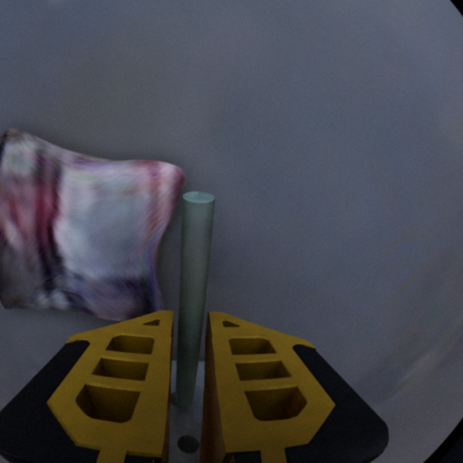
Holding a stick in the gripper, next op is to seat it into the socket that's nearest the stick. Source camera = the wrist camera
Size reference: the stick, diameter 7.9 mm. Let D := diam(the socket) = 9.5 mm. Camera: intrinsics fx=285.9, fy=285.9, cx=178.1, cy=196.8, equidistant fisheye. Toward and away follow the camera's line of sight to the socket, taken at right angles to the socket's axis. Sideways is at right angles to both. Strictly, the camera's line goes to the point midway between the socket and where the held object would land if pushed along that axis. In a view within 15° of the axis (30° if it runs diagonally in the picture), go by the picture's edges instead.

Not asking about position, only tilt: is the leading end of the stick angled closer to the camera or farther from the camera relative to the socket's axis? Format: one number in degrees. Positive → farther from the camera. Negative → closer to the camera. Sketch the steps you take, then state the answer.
Leading end at [184, 399]
50 mm back along its center line: [190, 329]
If it were straight, that would be at [223, 322]
The difference has a component of 15.2 px closer to the camera
At about 1.81 px/mm, that's 15.2 / 1.81 = 8.4 mm
Its tail end leans asin(8.4 / 50) = 10° that way, so its leading end points farther from the camera
Answer: +10
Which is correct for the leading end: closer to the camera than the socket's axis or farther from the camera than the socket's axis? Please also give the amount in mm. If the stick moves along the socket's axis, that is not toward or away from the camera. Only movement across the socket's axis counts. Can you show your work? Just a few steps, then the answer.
Leading end at [184, 399], socket at [178, 399]
Gap along the axis ≈ 9.6 mm
Pushed straight in, it lands at [178, 409]
Its miss has a component of 9.1 px closer to the camera
Scale that way ≈ 1.61 px/mm
Offset = 9.1 / 1.61 = 5.7 mm
Answer: Closer, 5.7 mm
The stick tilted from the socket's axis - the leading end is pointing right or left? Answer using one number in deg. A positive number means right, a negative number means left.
+10
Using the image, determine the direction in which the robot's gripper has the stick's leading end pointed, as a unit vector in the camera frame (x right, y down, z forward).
[-0.03, 0.93, 0.36]
